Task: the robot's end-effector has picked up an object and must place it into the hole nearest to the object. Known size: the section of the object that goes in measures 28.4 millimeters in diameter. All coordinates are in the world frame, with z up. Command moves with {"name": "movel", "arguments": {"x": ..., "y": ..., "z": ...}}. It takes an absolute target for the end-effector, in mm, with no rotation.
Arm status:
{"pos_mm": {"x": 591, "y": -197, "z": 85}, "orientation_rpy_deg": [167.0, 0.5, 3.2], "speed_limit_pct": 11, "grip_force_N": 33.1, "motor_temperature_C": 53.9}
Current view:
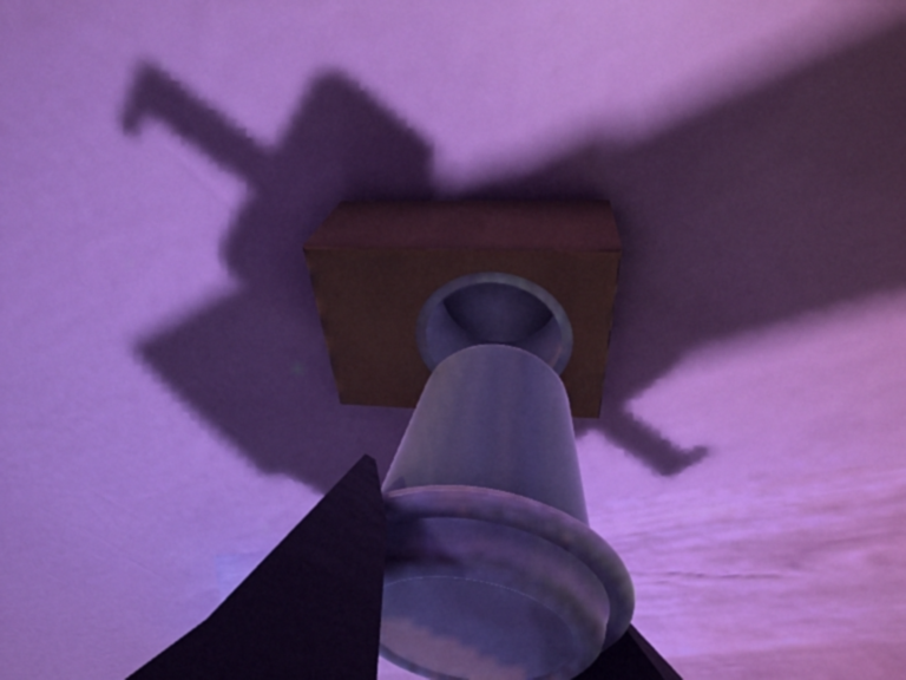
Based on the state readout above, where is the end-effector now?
{"x": 591, "y": -197, "z": 85}

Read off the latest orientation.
[167.0, 0.5, 3.2]
